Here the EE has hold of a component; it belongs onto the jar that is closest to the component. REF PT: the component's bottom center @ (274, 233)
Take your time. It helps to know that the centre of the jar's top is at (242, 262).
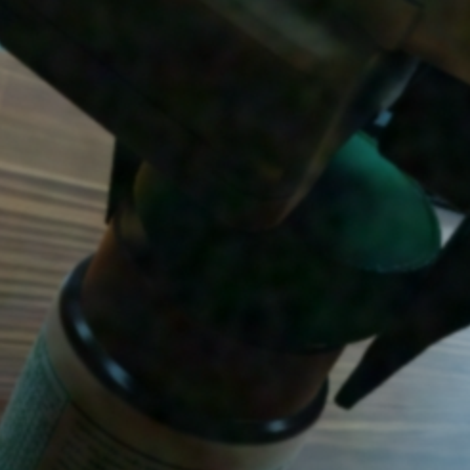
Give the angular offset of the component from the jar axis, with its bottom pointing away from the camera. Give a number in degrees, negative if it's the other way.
7.7

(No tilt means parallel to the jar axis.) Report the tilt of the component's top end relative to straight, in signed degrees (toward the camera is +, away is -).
+7.7°

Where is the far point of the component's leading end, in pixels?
(306, 176)

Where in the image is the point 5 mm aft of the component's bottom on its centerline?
(284, 217)

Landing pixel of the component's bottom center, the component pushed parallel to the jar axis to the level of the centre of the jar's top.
(264, 252)

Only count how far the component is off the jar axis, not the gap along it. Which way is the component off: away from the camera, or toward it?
away

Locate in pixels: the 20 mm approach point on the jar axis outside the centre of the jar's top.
(283, 189)

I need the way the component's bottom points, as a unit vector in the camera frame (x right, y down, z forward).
[-0.49, 0.74, 0.46]

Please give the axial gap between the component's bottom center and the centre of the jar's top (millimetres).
5.7 mm
